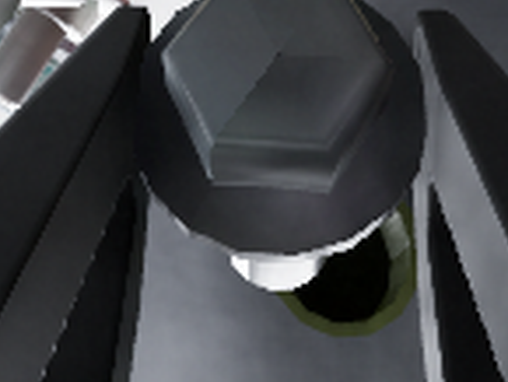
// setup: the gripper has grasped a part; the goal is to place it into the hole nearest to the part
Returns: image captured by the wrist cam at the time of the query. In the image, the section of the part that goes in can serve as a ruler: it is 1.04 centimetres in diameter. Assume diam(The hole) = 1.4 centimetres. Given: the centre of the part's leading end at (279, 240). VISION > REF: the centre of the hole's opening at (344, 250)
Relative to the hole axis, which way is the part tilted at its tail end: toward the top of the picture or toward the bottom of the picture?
Up
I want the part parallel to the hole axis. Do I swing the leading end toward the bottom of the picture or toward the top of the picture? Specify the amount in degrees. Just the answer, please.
Up, 17.1°
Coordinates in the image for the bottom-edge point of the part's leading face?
(279, 295)
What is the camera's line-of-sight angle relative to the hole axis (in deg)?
5.6°
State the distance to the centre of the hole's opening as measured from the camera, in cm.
14.2 cm
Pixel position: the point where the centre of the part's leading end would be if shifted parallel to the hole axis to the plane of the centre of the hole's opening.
(278, 248)
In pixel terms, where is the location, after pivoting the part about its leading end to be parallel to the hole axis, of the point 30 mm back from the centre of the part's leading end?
(284, 205)
